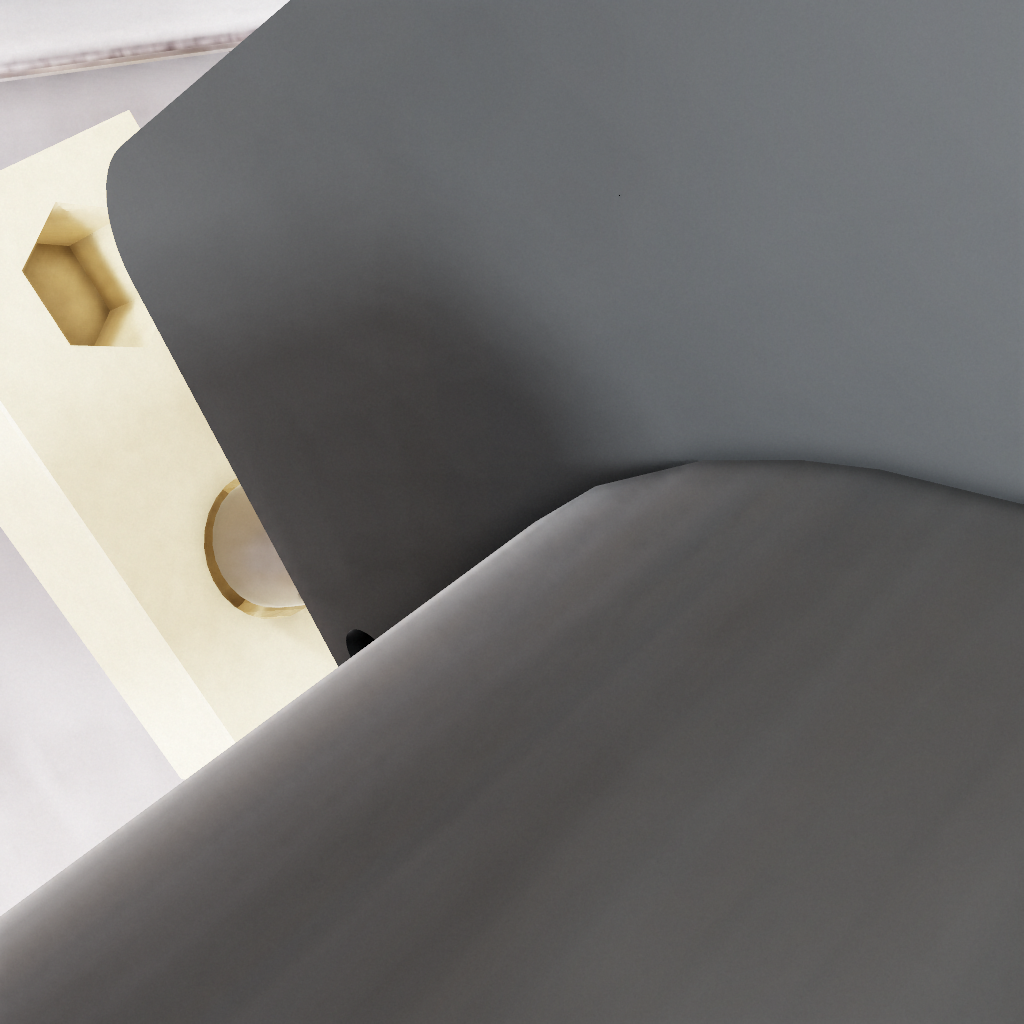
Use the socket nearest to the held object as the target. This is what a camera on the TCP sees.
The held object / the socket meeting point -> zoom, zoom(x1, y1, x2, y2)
zoom(130, 430, 400, 700)
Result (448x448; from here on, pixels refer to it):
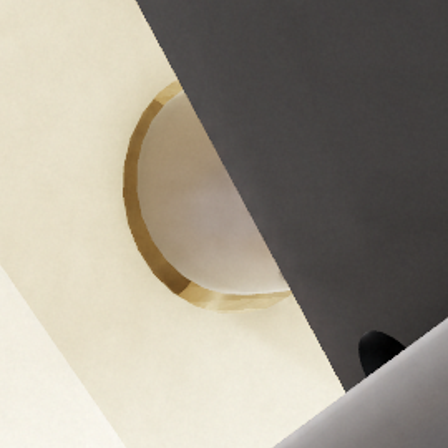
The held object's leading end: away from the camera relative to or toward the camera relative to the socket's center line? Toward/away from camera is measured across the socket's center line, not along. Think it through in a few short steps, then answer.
Leading end at (228, 187), socket at (234, 188)
Gap along the axis ≈ 1.5 mm
Pushed straight in, it lands at (221, 188)
Its miss has a component of 12.4 px toward the camera
Scale that way ≈ 7.01 px/mm
Offset = 12.4 / 7.01 = 1.8 mm
=> Toward
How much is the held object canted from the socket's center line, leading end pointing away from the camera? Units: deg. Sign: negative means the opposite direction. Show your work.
Leading end at (228, 187)
10 mm back along its center line: (273, 177)
If it were straight, that would be at (275, 181)
The difference has a component of 1.4 px toward the camera
At about 7.13 px/mm, that's 1.4 / 7.13 = 0.2 mm
Its back end leans asin(0.2 / 10) = 1° that way, so its leading end points away from the camera
=> 1
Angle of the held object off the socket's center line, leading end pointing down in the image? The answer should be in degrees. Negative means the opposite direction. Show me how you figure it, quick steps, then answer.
Leading end at (228, 187)
10 mm back along its center line: (273, 177)
If it were straight, that would be at (275, 181)
The difference has a component of 4.6 px up in the image
At about 8.49 px/mm, that's 4.6 / 8.49 = 0.5 mm
Its back end leans asin(0.5 / 10) = 3° that way, so its leading end points down in the image
=> 3
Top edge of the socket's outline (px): (218, 64)
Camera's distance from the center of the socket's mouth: 25.6 cm
